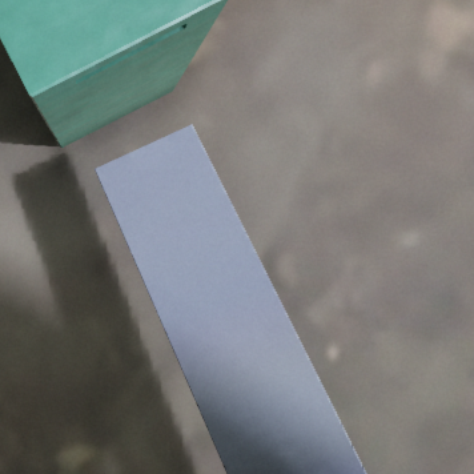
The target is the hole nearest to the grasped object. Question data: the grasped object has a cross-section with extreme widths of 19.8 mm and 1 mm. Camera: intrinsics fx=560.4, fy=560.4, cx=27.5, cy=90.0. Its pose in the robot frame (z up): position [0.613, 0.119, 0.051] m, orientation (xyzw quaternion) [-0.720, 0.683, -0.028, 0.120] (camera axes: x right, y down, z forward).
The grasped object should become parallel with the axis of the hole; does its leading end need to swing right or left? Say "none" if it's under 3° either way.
Left

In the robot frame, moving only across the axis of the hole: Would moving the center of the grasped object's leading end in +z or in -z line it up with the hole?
+z

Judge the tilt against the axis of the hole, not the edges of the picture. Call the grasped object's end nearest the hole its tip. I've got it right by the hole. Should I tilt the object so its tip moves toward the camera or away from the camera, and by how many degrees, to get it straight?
Tip toward the camera, 3°

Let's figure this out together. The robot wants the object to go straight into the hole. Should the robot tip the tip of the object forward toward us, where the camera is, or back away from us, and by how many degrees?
Forward toward us, 3 degrees.

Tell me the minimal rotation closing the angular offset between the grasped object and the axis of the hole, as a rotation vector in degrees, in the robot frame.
[1, -2, 4]

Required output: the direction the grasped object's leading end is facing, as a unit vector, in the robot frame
[0.90, 0.44, -0.04]

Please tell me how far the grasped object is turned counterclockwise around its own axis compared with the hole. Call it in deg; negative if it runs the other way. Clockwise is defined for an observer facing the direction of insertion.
14

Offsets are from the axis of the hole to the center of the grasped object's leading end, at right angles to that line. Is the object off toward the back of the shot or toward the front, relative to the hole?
Toward the back

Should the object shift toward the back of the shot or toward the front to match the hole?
Toward the front
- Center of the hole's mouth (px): [131, 54]
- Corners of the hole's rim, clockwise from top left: [75, 80], [187, 22], [185, 28], [76, 84]
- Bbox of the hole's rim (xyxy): [75, 22, 187, 84]
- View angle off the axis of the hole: 78°
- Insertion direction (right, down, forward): [-0.44, -0.86, 0.24]
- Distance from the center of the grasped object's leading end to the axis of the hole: 11.2 mm
